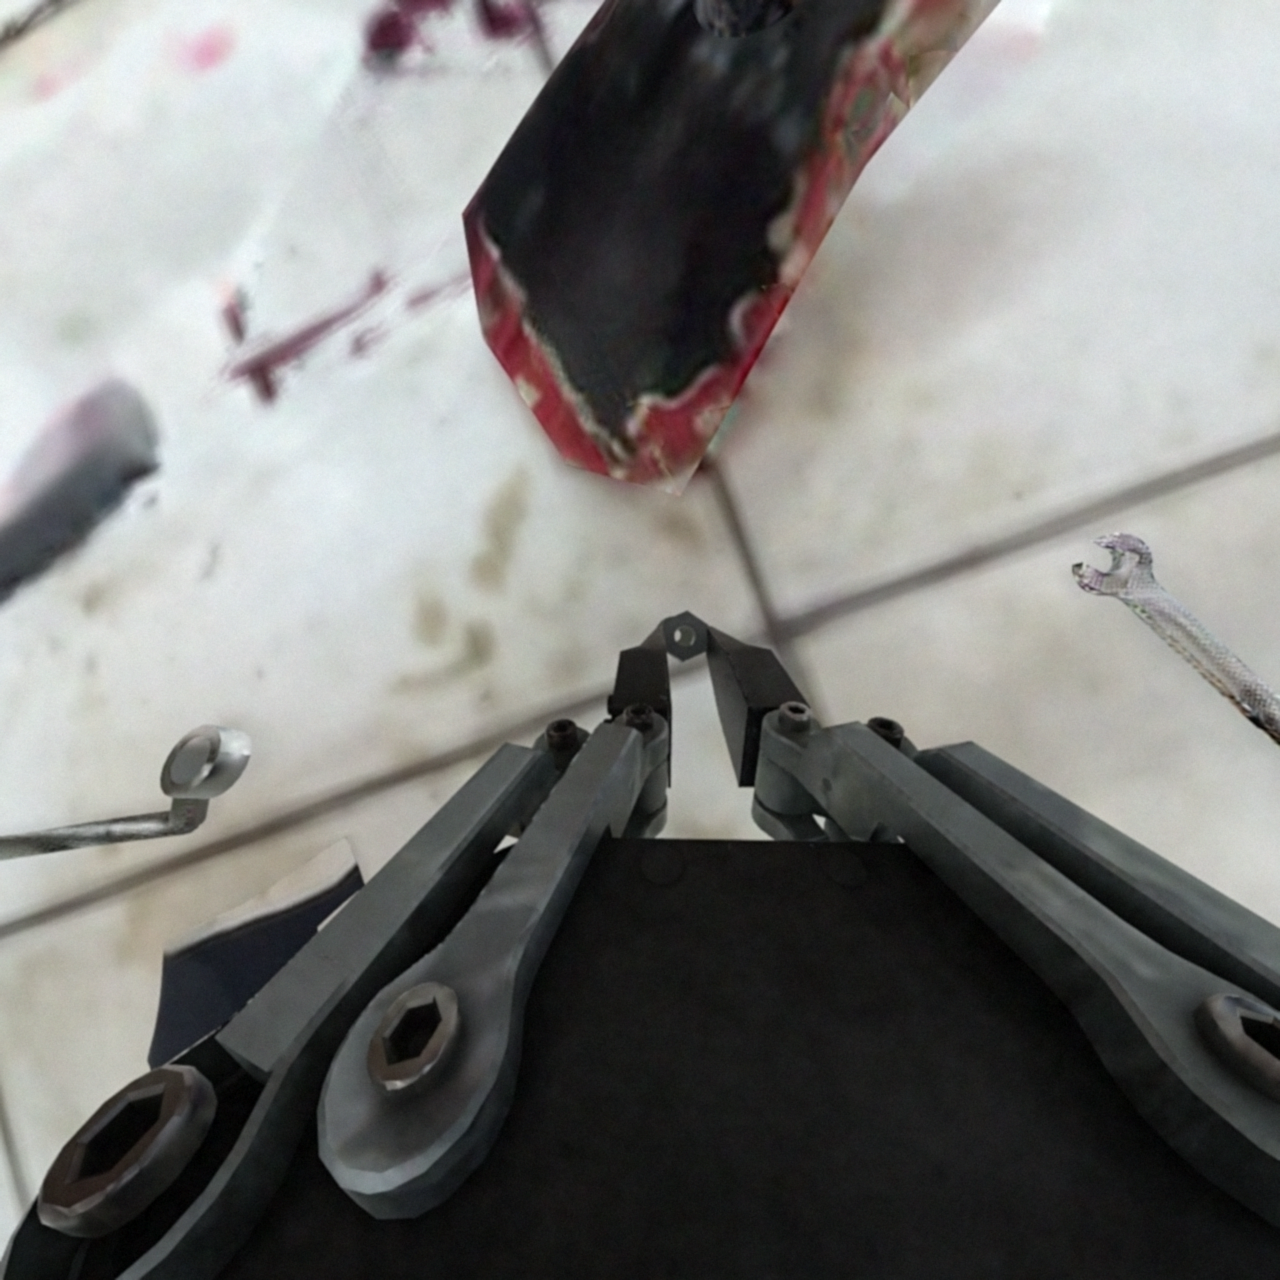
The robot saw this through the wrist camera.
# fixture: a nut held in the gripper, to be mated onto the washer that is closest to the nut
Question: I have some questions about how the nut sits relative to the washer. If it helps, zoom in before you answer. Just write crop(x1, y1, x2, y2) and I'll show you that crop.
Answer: crop(620, 600, 730, 710)
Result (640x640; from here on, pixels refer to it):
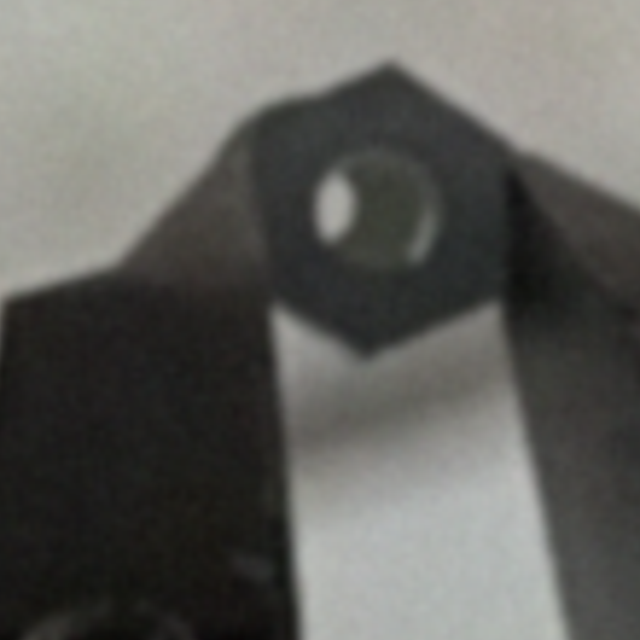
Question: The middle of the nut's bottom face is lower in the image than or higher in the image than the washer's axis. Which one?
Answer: Lower
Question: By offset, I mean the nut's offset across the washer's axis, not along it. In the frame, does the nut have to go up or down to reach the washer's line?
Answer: It has to go up in the frame.
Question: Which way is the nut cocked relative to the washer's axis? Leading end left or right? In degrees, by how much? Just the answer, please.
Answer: Left, 4 deg
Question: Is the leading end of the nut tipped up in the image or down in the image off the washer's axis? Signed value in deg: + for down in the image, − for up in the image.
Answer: 5
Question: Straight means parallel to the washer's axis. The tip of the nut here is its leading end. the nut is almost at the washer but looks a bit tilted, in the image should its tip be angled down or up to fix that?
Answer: its tip should be angled up.
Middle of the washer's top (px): (313, 204)
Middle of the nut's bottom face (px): (368, 224)
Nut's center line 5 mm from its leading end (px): (375, 213)
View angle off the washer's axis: 2 deg
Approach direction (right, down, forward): [0.10, 0.02, 0.99]
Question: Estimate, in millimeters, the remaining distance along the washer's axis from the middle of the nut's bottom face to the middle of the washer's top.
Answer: Can't tell exactly from nearly end-on: roughly 18 to 35 mm. A side view would settle it.
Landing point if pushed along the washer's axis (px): (363, 233)
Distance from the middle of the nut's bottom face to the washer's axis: 4 mm
